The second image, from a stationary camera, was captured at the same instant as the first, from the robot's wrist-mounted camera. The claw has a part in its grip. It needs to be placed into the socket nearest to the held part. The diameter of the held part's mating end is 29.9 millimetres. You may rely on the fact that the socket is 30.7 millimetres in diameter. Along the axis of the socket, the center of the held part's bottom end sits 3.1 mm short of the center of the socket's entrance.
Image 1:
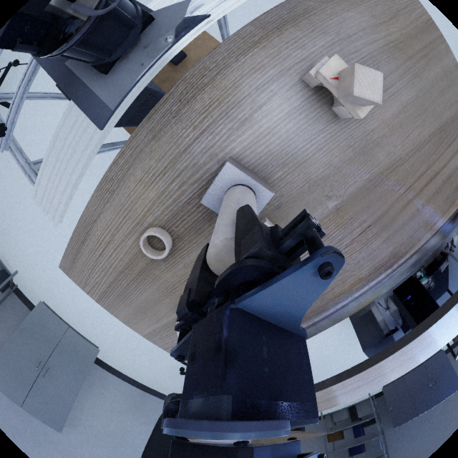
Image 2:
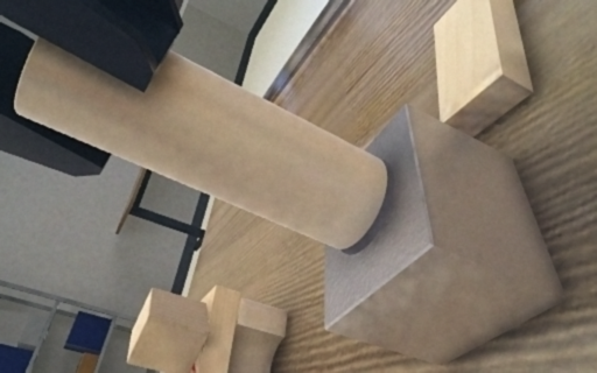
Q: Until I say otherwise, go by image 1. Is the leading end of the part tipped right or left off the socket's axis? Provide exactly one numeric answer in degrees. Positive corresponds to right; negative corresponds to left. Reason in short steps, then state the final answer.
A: Leading end at (239, 200)
50 mm back along its center line: (236, 226)
If it were straight, that would be at (238, 223)
The difference has a component of 1.4 px left
At about 1.41 px/mm, that's 1.4 / 1.41 = 1.0 mm
Its rear end leans asin(1.0 / 50) = 1° that way, so its leading end points right
Final answer: 1

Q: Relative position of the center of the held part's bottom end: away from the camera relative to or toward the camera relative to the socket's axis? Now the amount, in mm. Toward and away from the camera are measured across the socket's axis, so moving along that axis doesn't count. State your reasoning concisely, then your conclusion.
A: Image 1: leading end at (239, 200), socket at (240, 199)
Image 2: leading end at (355, 202), socket at (363, 206)
Let g be the gap along the axis, d the offset away from image 1's camera, and s the offset to the right in image 1
s ≈ -0.3 mm
In image 1 it looks 1.2 mm out along the axis: 0.31 g + 0.95 d = 1.2
In image 2 it looks 2.6 mm out along the axis: 0.89 g - 0.08 d + 0.44 s = 2.6
Solving: g = 3.1 mm, d = 0.3 mm
Final answer: Away, 0.3 mm

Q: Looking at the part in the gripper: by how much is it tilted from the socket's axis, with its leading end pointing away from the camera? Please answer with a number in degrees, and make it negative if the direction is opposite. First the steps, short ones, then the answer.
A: If it were straight, the part would be seen about 18° from end-on
It's seen about 21° from end-on
Its rear end leans 21 - 18 = 3° away from the camera, so its leading end points toward the camera
Final answer: -3
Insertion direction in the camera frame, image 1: [0.07, -0.44, 0.90]
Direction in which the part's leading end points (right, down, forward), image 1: [0.09, -0.48, 0.87]
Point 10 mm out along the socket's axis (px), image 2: (335, 194)
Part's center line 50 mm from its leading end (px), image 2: (202, 130)
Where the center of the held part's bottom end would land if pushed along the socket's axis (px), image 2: (363, 205)
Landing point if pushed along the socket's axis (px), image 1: (239, 199)

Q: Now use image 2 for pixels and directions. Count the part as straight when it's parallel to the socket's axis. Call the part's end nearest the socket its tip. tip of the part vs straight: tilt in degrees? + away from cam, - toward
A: +2°

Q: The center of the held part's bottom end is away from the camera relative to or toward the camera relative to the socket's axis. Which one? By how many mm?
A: Toward, 0.3 mm

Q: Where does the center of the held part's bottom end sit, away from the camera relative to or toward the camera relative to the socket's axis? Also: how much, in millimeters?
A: Toward, 0.3 mm
